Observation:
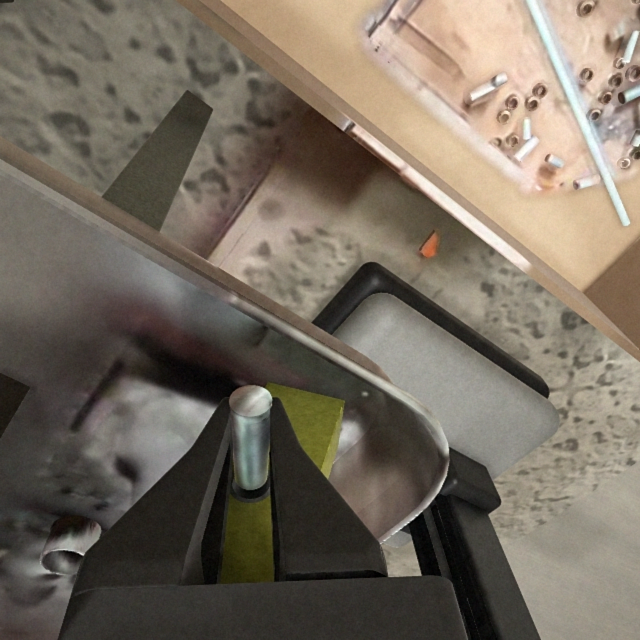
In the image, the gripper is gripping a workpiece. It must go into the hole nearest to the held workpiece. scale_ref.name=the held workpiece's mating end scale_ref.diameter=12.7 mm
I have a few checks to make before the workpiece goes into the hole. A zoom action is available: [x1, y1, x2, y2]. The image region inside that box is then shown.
[190, 370, 380, 560]
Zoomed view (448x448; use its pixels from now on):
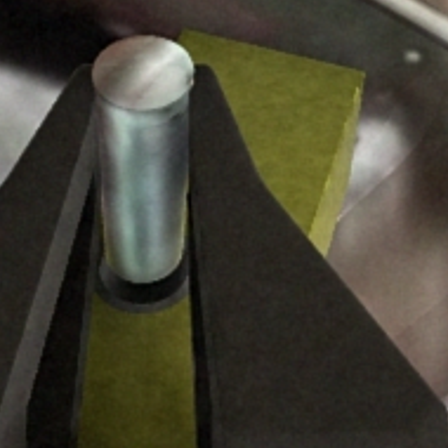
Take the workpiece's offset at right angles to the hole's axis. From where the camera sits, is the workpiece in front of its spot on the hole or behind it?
in front
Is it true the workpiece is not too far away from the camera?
Yes
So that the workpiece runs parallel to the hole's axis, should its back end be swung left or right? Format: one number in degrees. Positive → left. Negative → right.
0
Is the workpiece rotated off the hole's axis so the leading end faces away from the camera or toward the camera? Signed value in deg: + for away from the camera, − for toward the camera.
4
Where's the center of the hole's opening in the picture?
[144, 266]
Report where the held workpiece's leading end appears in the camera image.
[144, 251]
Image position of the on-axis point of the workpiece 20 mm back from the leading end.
[143, 169]
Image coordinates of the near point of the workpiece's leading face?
[144, 285]
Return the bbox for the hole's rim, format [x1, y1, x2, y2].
[100, 230, 188, 304]
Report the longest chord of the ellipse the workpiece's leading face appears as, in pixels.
77
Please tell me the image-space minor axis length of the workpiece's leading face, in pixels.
65
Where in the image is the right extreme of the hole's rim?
[189, 264]
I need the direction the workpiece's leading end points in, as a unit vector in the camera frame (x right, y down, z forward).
[-0.08, 0.79, 0.60]
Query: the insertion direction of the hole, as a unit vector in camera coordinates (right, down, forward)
[-0.08, 0.83, 0.55]
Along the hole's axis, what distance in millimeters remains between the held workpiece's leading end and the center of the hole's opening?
7.8 mm
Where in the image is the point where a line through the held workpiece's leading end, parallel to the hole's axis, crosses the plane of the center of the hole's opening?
[144, 283]
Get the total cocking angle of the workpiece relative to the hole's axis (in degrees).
4
